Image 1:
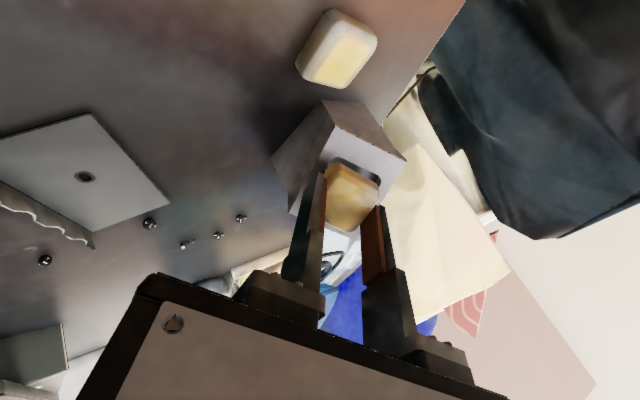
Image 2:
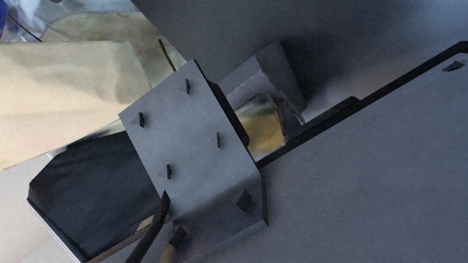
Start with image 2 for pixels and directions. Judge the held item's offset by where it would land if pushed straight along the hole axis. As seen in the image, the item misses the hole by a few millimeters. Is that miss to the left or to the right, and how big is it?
To the right, 1.1 mm

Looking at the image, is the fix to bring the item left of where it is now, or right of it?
The fix is to bring it left.

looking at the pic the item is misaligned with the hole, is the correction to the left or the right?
to the left

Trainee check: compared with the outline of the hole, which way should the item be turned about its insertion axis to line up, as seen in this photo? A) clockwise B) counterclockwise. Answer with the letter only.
B

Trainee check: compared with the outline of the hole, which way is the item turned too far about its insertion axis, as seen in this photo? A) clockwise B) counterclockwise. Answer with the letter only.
A

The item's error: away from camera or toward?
Toward the camera.

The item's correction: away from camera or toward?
Away from the camera.
